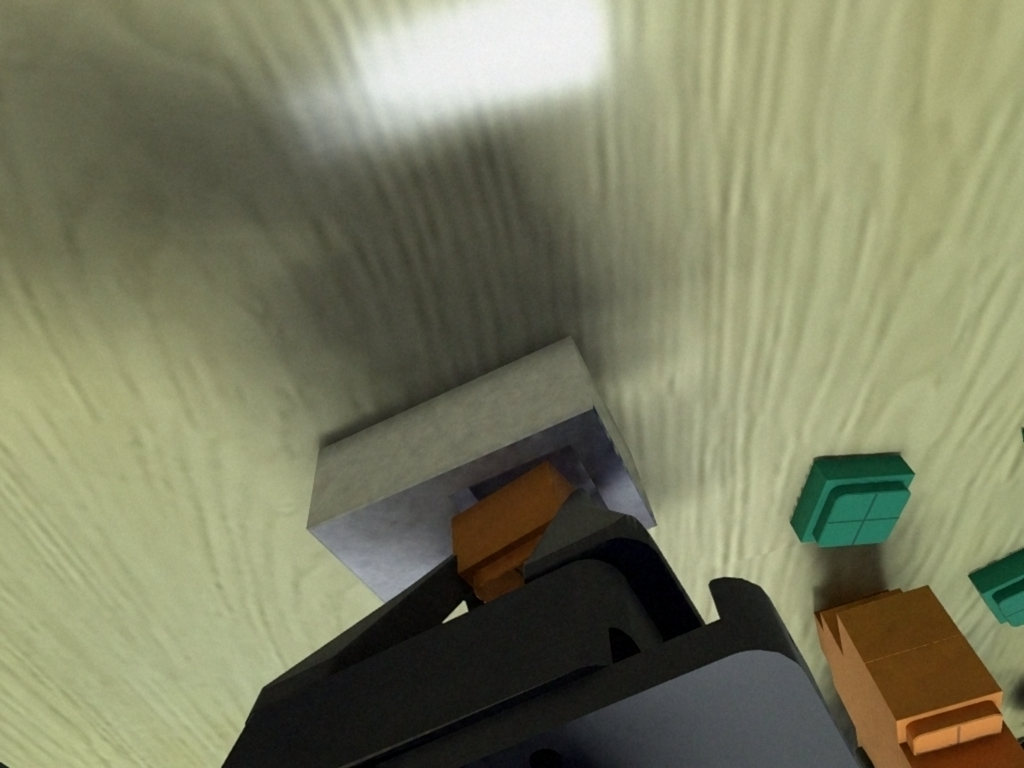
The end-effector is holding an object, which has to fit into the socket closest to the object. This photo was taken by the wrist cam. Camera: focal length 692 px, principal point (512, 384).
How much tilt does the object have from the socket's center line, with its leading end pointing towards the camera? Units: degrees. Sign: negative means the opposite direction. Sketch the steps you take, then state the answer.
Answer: Leading end at (532, 521)
10 mm back along its center line: (537, 549)
If it were straight, that would be at (537, 550)
The difference has a component of 0.7 px closer to the camera
At about 2.45 px/mm, that's 0.7 / 2.45 = 0.3 mm
Its tail end leans asin(0.3 / 10) = 2° that way, so its leading end points farther from the camera
Answer: -2
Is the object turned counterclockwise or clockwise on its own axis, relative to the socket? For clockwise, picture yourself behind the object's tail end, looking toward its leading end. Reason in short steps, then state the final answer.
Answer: Across its leading end, its midline runs from (486, 548) to (580, 493)
Matched to the socket, that would run from (481, 542) to (585, 499)
So it's rolled about 10° counterclockwise
Answer: counterclockwise
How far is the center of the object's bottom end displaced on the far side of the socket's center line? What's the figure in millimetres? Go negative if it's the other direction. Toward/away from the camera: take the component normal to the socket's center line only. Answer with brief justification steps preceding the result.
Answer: Leading end at (532, 521), socket at (535, 510)
Gap along the axis ≈ 1.7 mm
Pushed straight in, it lands at (531, 517)
Its miss has a component of 5.6 px farther from the camera
Scale that way ≈ 2.45 px/mm
Offset = 5.6 / 2.45 = 2.3 mm
Answer: 2.3
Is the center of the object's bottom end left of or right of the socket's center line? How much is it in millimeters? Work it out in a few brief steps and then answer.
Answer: Leading end at (532, 521), socket at (535, 510)
Gap along the axis ≈ 1.7 mm
Pushed straight in, it lands at (531, 517)
Its miss has a component of 5.3 px left
Scale that way ≈ 3.64 px/mm
Offset = 5.3 / 3.64 = 1.5 mm
Answer: left, 1.5 mm
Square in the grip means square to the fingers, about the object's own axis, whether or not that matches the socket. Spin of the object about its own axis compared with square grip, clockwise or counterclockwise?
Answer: counterclockwise
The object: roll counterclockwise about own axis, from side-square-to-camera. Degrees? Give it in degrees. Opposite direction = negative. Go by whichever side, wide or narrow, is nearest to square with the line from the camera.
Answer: 28
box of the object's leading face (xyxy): [450, 460, 610, 575]
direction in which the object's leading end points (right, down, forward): [-0.11, -0.58, 0.81]
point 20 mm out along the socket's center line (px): (546, 569)
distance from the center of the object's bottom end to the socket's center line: 2.7 mm
